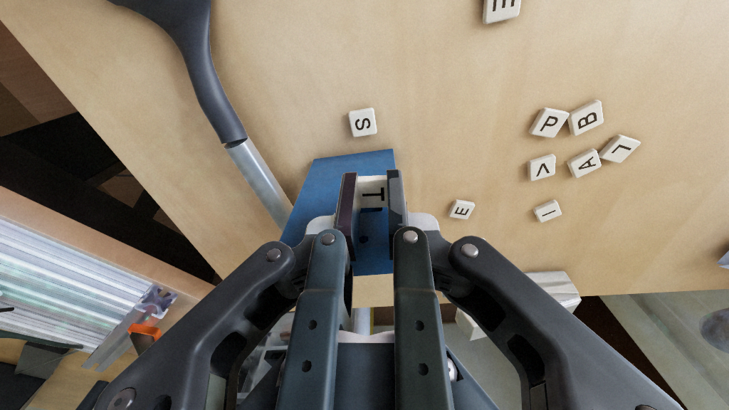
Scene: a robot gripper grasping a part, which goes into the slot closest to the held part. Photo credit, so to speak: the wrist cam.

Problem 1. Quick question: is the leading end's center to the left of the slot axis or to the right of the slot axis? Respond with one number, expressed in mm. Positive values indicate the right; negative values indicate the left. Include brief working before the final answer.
Leading end at (374, 205), slot at (364, 209)
Gap along the axis ≈ 4.5 mm
Pushed straight in, it lands at (375, 212)
Its miss has a component of 10.0 px to the right
Scale that way ≈ 1.77 px/mm
Offset = 10.0 / 1.77 = 5.6 mm
=> 5.6

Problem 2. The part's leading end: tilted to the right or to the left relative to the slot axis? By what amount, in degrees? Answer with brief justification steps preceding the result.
Leading end at (374, 205)
10 mm back along its center line: (373, 191)
If it were straight, that would be at (371, 190)
The difference has a component of 1.3 px to the right
At about 1.92 px/mm, that's 1.3 / 1.92 = 0.7 mm
Its back end leans asin(0.7 / 10) = 4° that way, so its leading end points to the left
=> left, 4°

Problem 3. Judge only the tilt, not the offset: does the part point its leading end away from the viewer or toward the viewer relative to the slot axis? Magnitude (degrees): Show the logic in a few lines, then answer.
Leading end at (374, 205)
10 mm back along its center line: (373, 191)
If it were straight, that would be at (371, 190)
The difference has a component of 1.1 px toward the viewer
At about 1.08 px/mm, that's 1.1 / 1.08 = 1.0 mm
Its back end leans asin(1.0 / 10) = 6° that way, so its leading end points away from the viewer
=> away, 6°

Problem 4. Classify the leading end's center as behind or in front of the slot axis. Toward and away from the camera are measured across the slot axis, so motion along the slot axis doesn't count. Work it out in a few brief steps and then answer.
Leading end at (374, 205), slot at (364, 209)
Gap along the axis ≈ 4.5 mm
Pushed straight in, it lands at (375, 212)
Its miss has a component of 4.2 px toward the viewer
Scale that way ≈ 1.1 px/mm
Offset = 4.2 / 1.1 = 3.8 mm
=> in front
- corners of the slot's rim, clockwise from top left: (347, 208), (382, 204), (382, 211), (346, 214)
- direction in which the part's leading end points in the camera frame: [0.08, 0.73, 0.68]
